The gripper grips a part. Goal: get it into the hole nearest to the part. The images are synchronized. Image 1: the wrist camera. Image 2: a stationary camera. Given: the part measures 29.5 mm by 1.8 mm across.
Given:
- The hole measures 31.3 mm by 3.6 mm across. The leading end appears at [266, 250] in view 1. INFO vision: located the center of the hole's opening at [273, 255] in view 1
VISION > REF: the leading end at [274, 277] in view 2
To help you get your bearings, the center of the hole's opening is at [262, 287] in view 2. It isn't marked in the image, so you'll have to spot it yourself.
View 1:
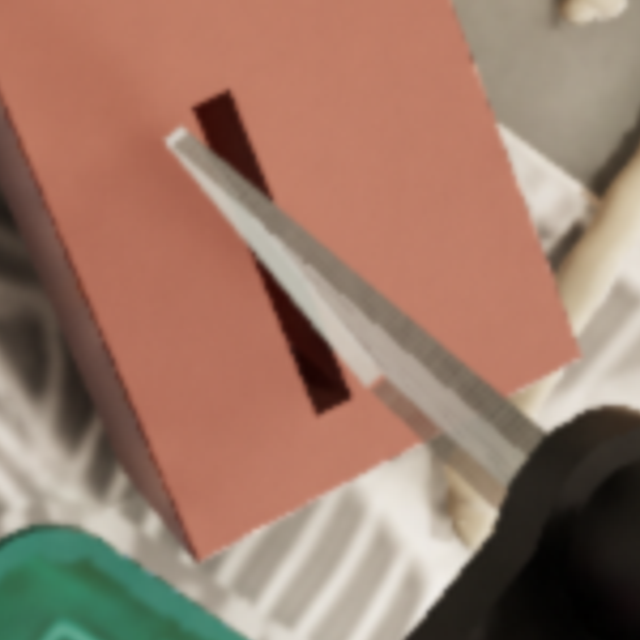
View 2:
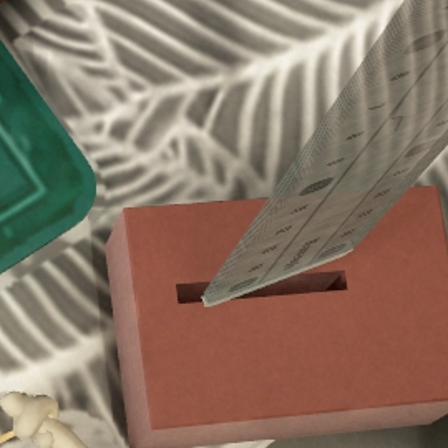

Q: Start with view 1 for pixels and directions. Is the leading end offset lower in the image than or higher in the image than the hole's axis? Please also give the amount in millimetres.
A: higher, 1.3 mm
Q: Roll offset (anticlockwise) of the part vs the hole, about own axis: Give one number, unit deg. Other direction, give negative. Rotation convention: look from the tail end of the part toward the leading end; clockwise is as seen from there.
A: 16
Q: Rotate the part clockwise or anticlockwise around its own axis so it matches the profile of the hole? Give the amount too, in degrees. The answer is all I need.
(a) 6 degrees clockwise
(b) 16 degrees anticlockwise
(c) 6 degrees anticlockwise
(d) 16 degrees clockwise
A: d
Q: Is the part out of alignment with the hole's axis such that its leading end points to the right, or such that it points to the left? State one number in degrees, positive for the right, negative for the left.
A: 1
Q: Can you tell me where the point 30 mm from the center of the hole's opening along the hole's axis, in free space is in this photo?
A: [397, 356]
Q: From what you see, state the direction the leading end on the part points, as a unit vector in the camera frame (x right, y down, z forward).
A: [-0.33, -0.14, 0.93]
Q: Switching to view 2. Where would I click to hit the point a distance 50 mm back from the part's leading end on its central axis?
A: [350, 182]
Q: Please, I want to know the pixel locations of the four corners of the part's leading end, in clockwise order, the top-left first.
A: [200, 299], [343, 245], [347, 254], [204, 309]
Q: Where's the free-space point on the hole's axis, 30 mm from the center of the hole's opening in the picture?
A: [302, 240]
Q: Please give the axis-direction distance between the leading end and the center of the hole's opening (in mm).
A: 2.7 mm
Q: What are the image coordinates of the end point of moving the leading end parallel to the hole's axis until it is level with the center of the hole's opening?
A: [271, 280]
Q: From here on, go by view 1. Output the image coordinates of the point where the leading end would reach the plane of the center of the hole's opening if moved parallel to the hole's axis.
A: [256, 242]
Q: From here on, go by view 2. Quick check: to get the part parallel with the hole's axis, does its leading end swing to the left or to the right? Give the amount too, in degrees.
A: 0 degrees
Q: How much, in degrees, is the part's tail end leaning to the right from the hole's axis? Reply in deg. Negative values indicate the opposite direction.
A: 0
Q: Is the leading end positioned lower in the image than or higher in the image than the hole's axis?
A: higher
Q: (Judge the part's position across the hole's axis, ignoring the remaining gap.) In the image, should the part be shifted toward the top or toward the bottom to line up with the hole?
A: Toward the bottom
